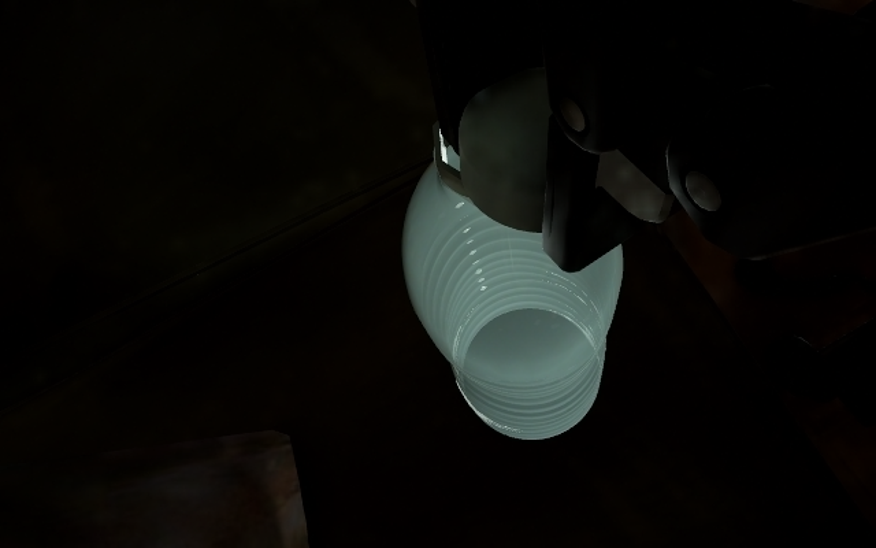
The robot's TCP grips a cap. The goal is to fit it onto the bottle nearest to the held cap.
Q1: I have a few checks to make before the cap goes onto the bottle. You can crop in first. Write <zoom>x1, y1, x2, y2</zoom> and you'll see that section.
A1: <zoom>360, 0, 790, 430</zoom>
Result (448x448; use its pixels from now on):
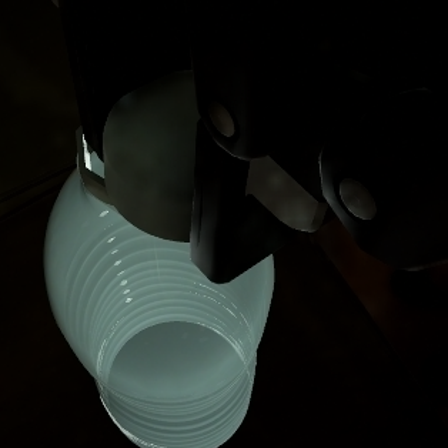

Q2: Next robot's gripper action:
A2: Tilt the cap's top 7 degrees left and 6 degrees toward the camera, pivoting on its bottom. Shift the cap 8.7 mm left and 12.9 mm away from the camera. Then push it straight on.
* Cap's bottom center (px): (186, 175)
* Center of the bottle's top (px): (134, 140)
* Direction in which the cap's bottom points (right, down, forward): [0.06, 0.51, 0.86]
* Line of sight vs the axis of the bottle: 36 degrees
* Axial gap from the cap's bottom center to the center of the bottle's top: 5.0 mm
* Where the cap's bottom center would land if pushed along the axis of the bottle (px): (187, 190)
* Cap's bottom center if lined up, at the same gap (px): (131, 124)
